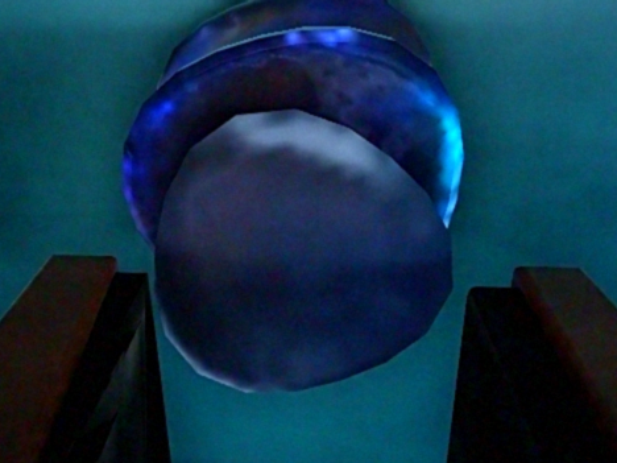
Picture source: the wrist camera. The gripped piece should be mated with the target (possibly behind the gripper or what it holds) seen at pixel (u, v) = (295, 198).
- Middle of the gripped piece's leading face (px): [295, 258]
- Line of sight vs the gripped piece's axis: 22°
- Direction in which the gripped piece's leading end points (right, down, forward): [0.03, -0.43, 0.90]
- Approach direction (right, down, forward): [0.05, -0.43, 0.90]
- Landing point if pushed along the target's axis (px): [295, 245]
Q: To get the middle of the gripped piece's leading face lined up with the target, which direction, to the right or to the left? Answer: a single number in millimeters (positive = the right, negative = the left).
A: -0.1
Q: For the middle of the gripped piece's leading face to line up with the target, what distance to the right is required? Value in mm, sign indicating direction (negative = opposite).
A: -0.1
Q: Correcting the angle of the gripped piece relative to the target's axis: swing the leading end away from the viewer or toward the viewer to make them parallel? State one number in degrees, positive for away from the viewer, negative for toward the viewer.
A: 0
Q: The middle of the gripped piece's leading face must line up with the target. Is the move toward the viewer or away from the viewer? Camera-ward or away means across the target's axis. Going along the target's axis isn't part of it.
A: Toward
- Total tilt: 2°
